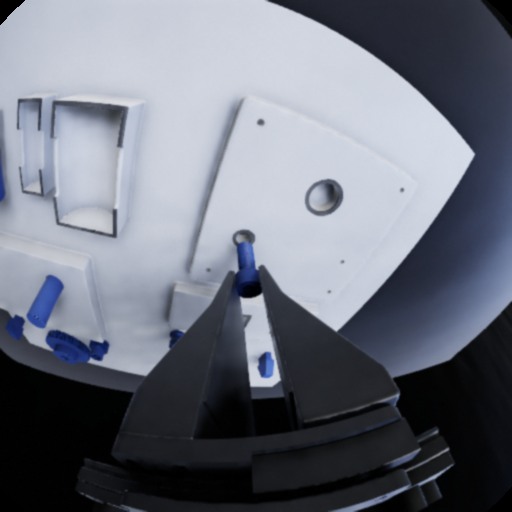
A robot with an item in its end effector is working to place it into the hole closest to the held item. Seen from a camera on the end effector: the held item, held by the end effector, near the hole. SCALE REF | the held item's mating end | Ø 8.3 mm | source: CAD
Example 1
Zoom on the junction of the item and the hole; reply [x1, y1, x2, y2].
[190, 200, 290, 300]
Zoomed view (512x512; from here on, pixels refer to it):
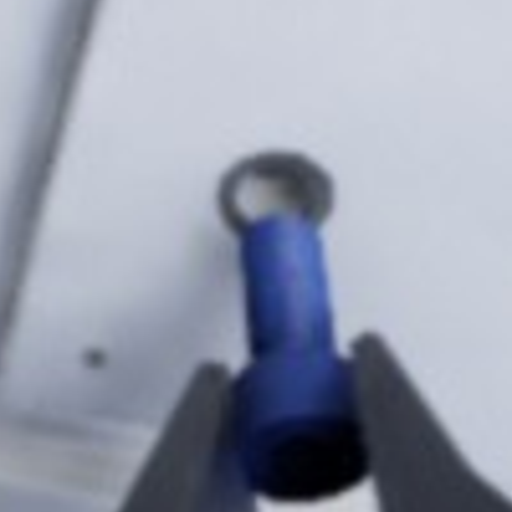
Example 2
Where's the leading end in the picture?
[280, 243]
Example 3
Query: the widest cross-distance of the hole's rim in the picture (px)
82
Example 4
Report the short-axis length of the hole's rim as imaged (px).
65
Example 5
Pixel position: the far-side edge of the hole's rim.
[279, 231]
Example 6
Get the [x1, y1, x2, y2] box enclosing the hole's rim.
[235, 165, 316, 231]
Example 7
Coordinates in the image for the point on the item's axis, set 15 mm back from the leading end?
[292, 350]
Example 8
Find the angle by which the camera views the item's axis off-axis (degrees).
43
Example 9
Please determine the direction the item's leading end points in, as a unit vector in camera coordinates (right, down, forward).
[-0.11, -0.70, 0.71]
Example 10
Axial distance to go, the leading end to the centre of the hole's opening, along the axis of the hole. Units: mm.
8 mm
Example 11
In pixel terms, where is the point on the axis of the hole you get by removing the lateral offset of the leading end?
[280, 246]
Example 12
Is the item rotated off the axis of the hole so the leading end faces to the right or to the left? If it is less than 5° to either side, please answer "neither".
neither
